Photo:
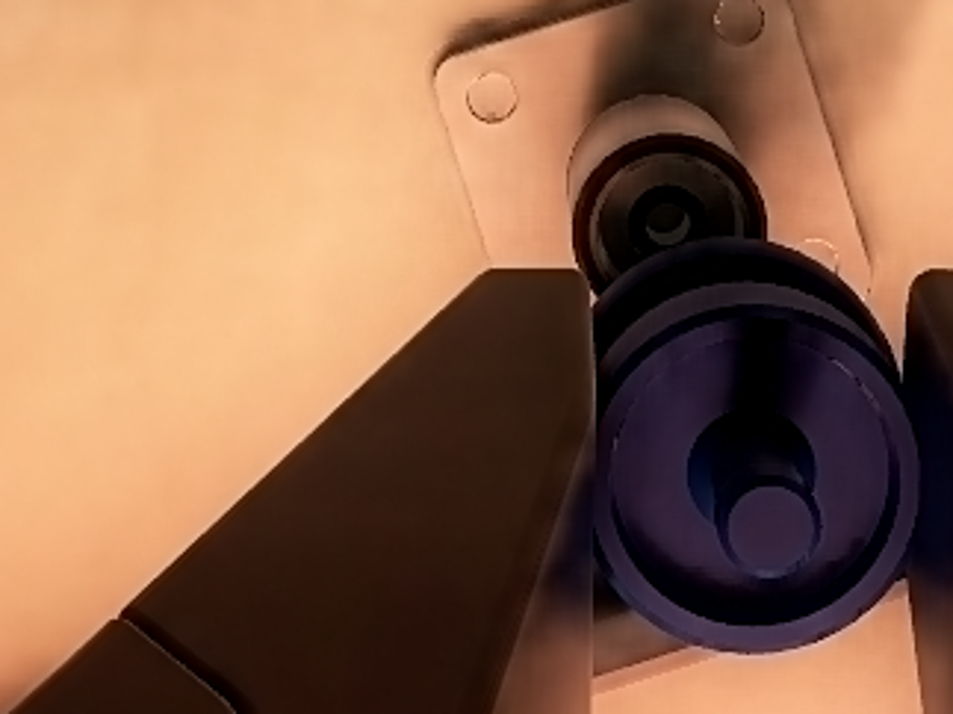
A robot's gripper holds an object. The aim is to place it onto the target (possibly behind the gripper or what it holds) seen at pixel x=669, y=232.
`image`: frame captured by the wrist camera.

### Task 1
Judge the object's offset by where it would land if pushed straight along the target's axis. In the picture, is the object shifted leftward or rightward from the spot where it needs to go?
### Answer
It's shifted rightward.

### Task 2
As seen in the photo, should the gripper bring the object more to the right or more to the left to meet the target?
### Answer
It should bring it more to the left.

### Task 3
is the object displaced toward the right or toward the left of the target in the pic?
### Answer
toward the right

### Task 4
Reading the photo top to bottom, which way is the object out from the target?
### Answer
Toward the bottom

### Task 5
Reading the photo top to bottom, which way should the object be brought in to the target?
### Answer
Toward the top

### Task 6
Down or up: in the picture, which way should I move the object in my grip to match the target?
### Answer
up
